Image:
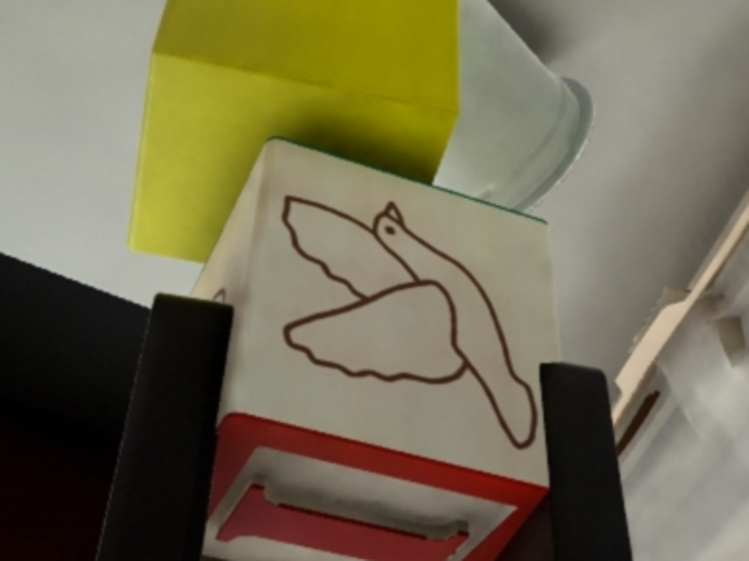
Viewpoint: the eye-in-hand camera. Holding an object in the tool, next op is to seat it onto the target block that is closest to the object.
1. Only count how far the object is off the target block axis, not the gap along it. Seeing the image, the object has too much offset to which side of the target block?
The right
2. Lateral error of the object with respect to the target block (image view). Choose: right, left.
Right
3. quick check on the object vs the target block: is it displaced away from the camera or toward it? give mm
away from the camera, 8 mm
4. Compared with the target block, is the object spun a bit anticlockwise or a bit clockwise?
clockwise
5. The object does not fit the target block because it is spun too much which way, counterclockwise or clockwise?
clockwise
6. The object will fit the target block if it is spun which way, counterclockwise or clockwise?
counterclockwise
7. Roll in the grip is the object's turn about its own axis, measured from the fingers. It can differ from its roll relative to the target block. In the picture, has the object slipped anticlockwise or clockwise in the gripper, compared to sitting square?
clockwise
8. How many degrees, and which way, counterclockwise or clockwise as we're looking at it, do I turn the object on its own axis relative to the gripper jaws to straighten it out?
7.3 degrees counterclockwise
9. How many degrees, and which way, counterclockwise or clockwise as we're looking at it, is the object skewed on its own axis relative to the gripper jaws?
7.3 degrees clockwise
